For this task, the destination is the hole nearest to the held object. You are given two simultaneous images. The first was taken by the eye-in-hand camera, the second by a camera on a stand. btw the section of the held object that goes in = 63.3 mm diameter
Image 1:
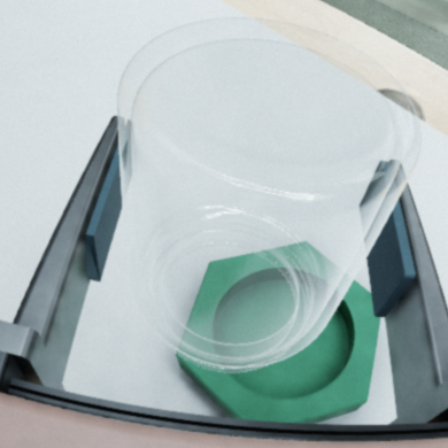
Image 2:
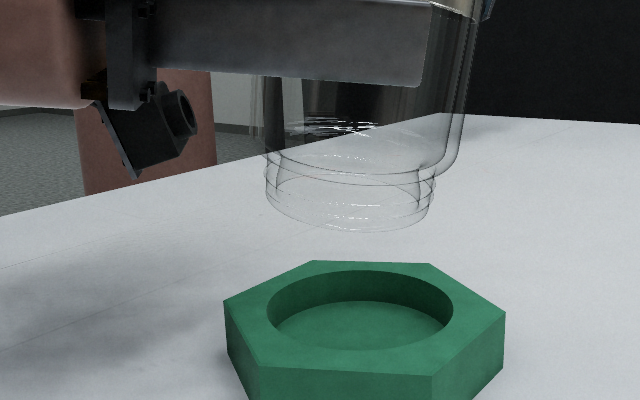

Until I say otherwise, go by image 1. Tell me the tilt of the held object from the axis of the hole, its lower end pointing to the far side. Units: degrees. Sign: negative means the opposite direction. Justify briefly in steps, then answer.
Lower end at (227, 302)
50 mm back along its center line: (246, 222)
If it were straight, that would be at (226, 236)
The difference has a component of 17.3 px to the far side
At about 2.75 px/mm, that's 17.3 / 2.75 = 6.3 mm
Its upper end leans asin(6.3 / 50) = 7° that way, so its lower end points to the near side
So: -7
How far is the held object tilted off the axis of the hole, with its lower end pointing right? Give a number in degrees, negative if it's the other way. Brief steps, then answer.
Lower end at (227, 302)
50 mm back along its center line: (246, 222)
If it were straight, that would be at (226, 236)
The difference has a component of 17.5 px right
At about 3.25 px/mm, that's 17.5 / 3.25 = 5.4 mm
Its upper end leans asin(5.4 / 50) = 6° that way, so its lower end points left
So: -6
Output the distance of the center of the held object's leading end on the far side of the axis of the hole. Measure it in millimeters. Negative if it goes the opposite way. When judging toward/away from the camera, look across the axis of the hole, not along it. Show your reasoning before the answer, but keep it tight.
Image 1: lower end at (227, 302), hole at (284, 329)
Image 2: lower end at (346, 200), hole at (358, 304)
Let g be the gap along the axis, d the offset away from image 1's camera, and s the offset to the right in image 1
s ≈ -24.8 mm
In image 1 it looks 4.8 mm out along the axis: 0.36 g + 0.92 d + 0.15 s = 4.8
In image 2 it looks 38.7 mm out along the axis: 0.91 g + 0.01 d - 0.42 s = 38.7
Solving: g = 31.1 mm, d = -2.9 mm
So: -2.9
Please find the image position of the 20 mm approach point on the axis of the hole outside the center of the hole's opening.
(288, 313)
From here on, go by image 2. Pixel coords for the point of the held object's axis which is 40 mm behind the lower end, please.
(358, 94)
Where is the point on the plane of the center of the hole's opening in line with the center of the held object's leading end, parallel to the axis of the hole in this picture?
(348, 277)
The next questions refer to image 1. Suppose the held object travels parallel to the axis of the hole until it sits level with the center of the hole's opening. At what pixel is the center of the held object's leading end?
(228, 329)
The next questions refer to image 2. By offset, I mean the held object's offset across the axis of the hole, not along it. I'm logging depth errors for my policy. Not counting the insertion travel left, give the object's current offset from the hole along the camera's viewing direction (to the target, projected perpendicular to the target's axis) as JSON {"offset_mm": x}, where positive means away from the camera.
{"offset_mm": 24.7}
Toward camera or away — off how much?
24.7 mm away from the camera.
